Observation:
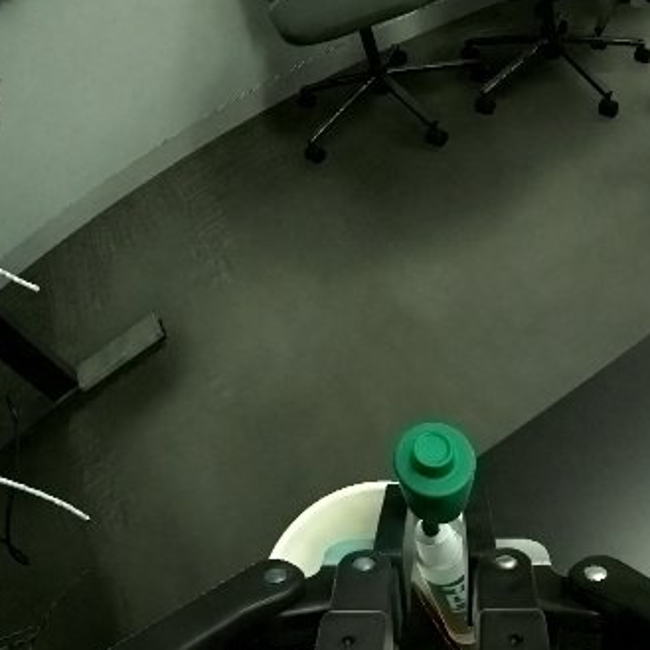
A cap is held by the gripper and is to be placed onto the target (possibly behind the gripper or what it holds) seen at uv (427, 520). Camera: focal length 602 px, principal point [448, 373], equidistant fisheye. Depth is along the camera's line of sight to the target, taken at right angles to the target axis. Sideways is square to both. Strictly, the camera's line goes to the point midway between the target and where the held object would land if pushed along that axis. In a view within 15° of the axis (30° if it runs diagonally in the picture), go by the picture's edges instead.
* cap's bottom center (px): [436, 495]
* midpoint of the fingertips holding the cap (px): [438, 515]
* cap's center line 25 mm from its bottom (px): [433, 452]
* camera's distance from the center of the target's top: 18.4 cm
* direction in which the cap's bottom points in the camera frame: [0.01, 0.56, 0.83]
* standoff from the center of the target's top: 27.3 mm
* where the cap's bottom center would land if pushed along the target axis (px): [454, 527]
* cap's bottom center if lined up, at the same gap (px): [406, 486]
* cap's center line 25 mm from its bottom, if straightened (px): [414, 454]
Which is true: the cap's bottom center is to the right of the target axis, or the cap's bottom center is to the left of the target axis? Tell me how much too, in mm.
right, 5.6 mm
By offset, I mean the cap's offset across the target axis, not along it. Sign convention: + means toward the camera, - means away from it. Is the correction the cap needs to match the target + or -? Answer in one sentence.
The correction is -.
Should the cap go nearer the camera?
No
